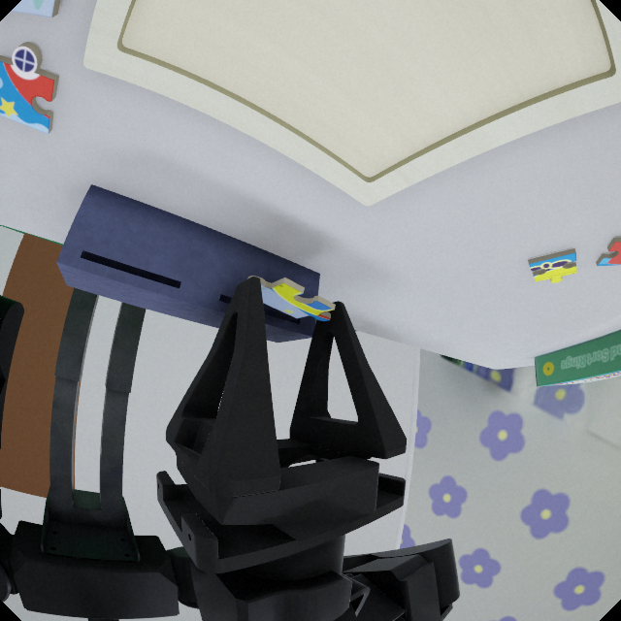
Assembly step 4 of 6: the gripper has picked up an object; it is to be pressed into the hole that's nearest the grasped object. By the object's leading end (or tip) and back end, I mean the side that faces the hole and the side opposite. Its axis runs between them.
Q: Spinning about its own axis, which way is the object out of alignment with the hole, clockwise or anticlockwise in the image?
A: It's out clockwise.
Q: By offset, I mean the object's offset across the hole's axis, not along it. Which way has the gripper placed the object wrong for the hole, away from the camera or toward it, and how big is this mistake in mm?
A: Away from the camera, 4 mm.
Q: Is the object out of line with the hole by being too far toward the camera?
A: No
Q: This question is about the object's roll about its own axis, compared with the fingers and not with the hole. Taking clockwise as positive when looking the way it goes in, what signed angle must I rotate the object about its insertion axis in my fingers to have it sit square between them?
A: -11°
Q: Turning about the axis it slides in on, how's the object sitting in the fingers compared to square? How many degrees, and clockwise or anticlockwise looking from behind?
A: 11 degrees clockwise
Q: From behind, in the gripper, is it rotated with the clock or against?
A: with
